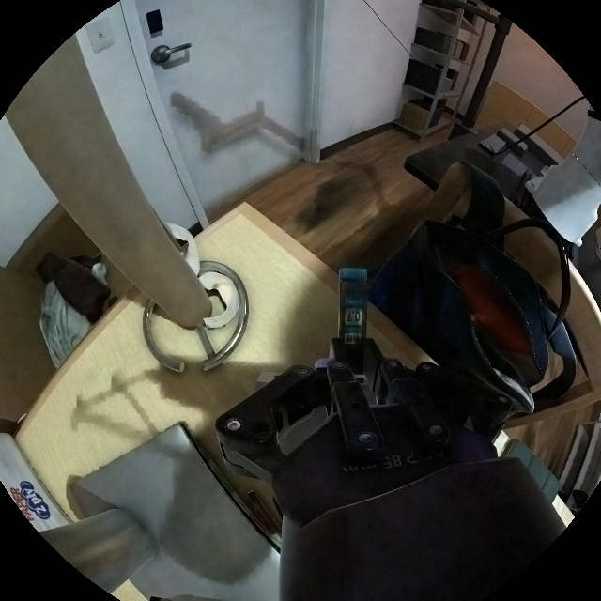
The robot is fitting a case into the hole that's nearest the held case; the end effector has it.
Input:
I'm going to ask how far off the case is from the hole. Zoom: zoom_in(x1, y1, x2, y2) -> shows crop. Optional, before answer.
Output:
zoom_in(280, 280, 430, 430)
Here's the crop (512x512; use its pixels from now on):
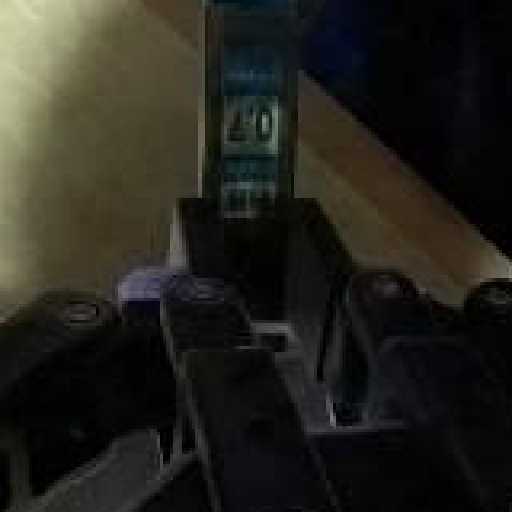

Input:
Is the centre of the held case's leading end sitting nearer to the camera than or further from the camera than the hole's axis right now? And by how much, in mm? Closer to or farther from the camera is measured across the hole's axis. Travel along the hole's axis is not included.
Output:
Unclear from this view: probably between 6.0 mm nearer and 4.0 mm further. A closer look or another angle would help.

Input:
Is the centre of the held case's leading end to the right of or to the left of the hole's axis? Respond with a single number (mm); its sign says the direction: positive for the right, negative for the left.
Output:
-0.7

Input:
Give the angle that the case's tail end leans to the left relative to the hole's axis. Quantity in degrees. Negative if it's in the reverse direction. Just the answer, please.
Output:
+1

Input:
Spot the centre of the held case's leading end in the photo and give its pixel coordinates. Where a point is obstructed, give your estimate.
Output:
(240, 315)

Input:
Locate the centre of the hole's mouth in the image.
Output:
(241, 342)

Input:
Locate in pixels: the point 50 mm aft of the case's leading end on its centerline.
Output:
(248, 79)

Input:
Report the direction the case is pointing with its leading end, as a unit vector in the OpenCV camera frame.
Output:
[-0.01, 1.00, 0.01]

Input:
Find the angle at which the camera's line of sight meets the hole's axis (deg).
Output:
72°

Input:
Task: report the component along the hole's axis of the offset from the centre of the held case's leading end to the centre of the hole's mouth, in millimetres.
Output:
6.3 mm

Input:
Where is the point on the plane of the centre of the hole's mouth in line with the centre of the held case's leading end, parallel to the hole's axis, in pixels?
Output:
(238, 343)
